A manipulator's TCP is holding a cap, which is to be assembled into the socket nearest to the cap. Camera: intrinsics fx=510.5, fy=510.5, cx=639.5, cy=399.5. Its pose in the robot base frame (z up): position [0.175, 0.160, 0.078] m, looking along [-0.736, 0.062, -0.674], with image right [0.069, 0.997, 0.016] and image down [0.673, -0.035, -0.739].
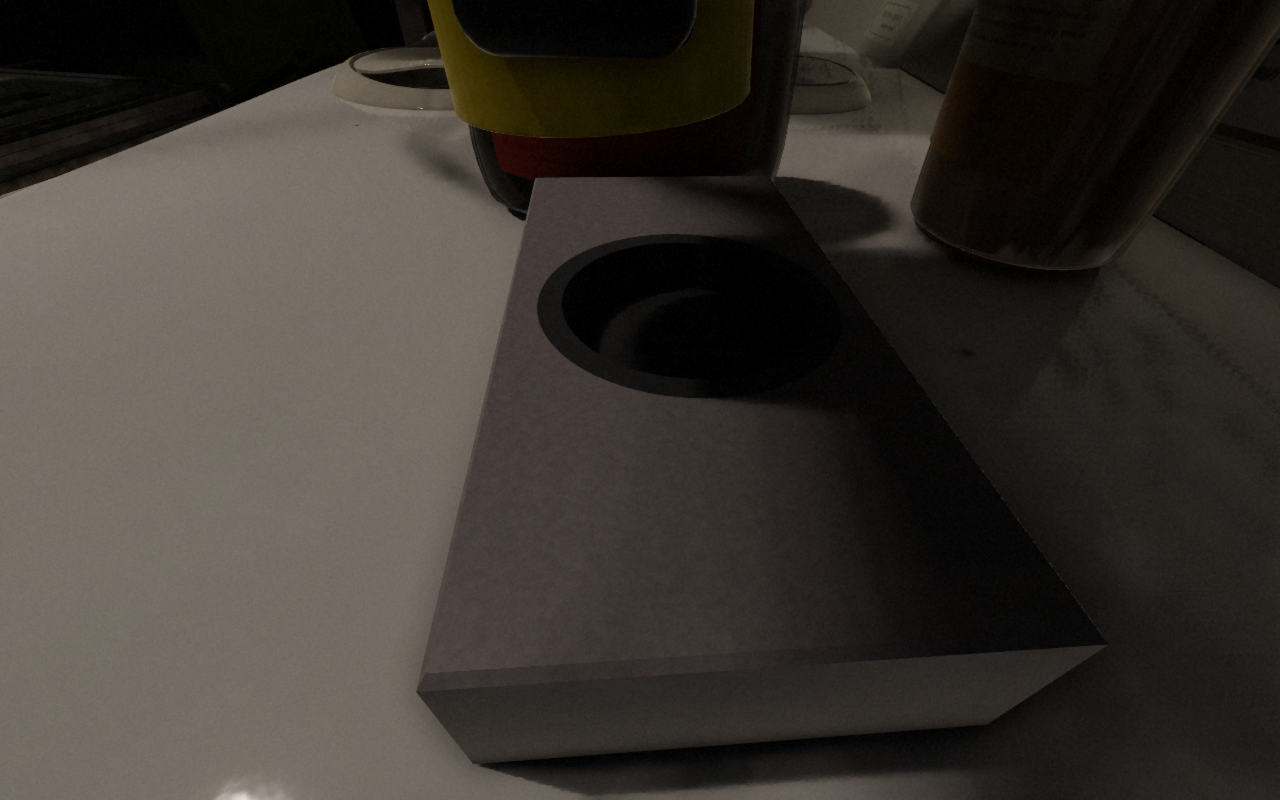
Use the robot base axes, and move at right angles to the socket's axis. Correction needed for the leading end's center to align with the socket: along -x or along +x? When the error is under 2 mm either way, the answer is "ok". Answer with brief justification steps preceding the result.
Move right ≈ 13.9 mm, along [0.10, 1.00, 0.00]
Move to the far side ≈ -2.2 mm, along [-1.00, 0.10, 0.00]
x: 13.9 × 0.1 + -2.2 × -1.0 = 3.6 mm
So: +x
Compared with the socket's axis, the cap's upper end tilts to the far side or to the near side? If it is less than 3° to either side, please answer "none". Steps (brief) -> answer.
Leading end at (603, 95)
10 mm back along its center line: (595, 3)
If it were straight, that would be at (600, 3)
The difference has a component of 0.1 px to the near side
At about 1.06 px/mm, that's 0.1 / 1.06 = 0.1 mm
Its upper end leans asin(0.1 / 10) = 1° that way, so its leading end points to the far side
So: none
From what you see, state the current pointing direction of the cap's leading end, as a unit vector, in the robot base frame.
[0.00, 0.06, -1.00]
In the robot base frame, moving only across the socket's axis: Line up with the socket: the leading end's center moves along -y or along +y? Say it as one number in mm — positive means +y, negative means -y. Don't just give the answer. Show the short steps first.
Move right ≈ 13.9 mm, along [0.10, 1.00, 0.00]
Move to the far side ≈ -2.2 mm, along [-1.00, 0.10, 0.00]
y: 13.9 × 1.0 + -2.2 × 0.1 = 13.7 mm
So: 13.7
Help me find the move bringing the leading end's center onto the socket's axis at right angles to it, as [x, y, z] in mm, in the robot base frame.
[3.5, 13.7, 0.0]
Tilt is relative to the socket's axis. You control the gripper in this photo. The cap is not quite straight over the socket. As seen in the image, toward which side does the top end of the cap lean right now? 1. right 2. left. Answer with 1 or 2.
2
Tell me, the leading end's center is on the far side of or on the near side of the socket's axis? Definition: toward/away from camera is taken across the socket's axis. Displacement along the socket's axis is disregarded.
Far side
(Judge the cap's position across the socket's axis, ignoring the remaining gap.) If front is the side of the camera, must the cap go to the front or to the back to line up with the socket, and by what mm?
To the front, 2.2 mm.
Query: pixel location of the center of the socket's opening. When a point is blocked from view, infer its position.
(687, 298)
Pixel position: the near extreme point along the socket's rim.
(693, 379)
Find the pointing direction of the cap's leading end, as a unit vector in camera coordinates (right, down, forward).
[0.05, 0.74, 0.68]
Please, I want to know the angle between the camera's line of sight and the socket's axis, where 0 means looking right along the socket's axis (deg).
59
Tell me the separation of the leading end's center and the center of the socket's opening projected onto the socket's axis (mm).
30.4
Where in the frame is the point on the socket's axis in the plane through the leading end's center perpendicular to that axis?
(705, 101)
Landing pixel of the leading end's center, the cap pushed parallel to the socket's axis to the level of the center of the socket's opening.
(608, 289)
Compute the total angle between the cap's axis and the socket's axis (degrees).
4
